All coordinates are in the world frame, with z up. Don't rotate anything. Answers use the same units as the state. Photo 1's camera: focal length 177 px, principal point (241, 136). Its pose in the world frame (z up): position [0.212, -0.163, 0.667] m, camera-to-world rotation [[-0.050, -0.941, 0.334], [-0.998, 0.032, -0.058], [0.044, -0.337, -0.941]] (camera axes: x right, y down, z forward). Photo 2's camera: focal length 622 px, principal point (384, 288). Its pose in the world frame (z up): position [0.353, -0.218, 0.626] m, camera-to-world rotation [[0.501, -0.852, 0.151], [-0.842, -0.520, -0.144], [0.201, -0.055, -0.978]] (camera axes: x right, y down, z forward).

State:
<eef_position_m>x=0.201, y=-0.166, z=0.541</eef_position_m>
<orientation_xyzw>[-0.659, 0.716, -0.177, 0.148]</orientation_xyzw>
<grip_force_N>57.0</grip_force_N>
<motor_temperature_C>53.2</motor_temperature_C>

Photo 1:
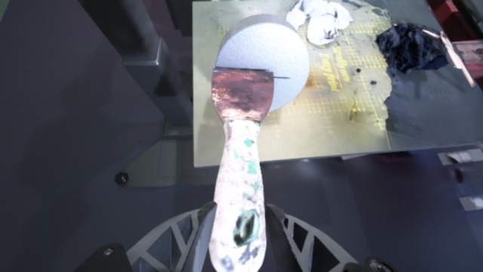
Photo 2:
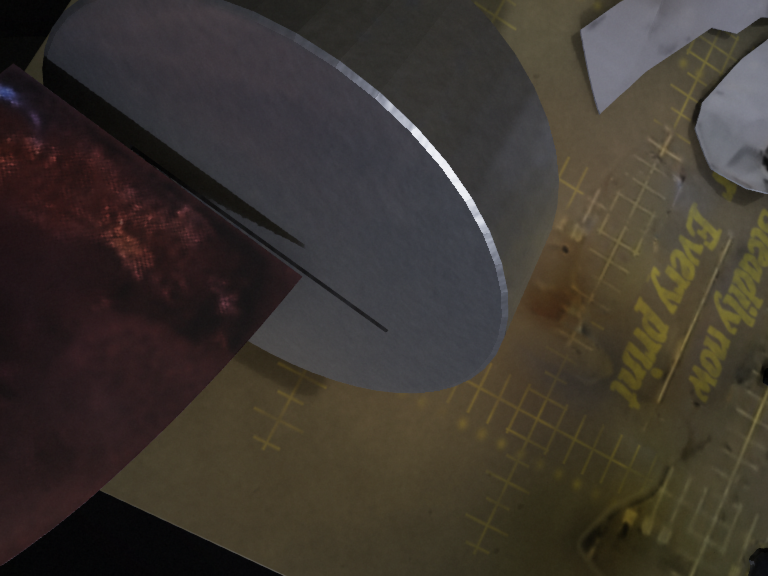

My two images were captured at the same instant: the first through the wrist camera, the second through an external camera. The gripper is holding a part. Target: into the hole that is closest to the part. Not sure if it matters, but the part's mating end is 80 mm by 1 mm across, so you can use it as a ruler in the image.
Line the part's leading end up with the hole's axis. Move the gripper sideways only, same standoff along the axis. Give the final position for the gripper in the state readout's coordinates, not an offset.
x=0.194, y=-0.192, z=0.530

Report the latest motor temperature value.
53.2 C
